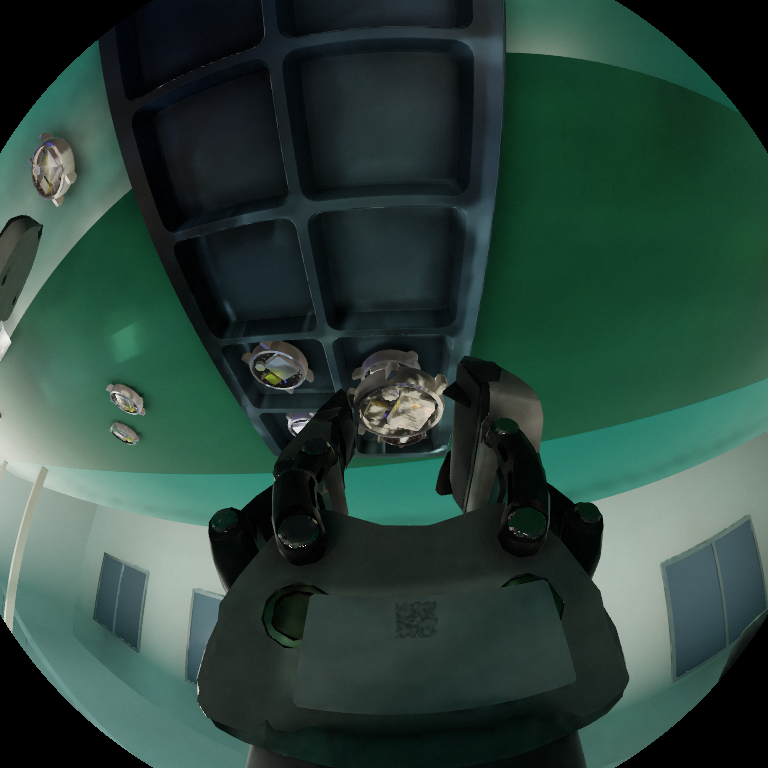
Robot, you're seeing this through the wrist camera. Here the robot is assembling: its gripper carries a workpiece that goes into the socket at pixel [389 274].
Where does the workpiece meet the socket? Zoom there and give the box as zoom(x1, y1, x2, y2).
zoom(170, 70, 570, 470)
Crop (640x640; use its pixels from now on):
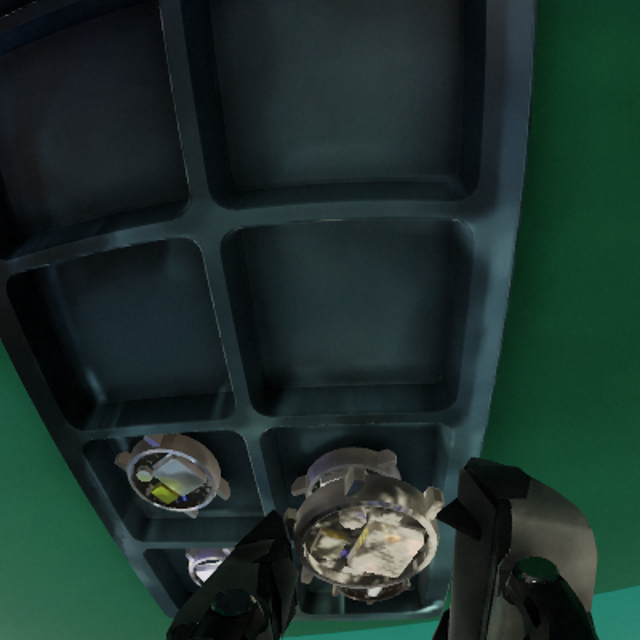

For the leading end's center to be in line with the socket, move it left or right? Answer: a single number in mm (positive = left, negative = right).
+3

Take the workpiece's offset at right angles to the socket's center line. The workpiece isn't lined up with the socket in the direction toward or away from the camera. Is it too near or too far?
Too far

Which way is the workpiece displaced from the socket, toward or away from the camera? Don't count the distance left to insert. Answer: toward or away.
away

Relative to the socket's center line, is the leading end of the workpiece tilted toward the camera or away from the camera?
away
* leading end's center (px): [365, 521]
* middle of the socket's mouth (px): [350, 326]
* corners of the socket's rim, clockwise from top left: [217, 230], [475, 220], [454, 411], [255, 417]
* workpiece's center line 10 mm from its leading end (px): [366, 550]
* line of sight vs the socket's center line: 29.4°
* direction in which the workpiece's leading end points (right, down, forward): [0.00, -0.72, 0.69]
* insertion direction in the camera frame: [0.01, -0.76, 0.65]
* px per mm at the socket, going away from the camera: 3.1

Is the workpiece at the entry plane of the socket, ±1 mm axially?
no
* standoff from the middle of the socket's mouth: 39 mm
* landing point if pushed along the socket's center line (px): [362, 424]
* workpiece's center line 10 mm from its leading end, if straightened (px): [366, 552]
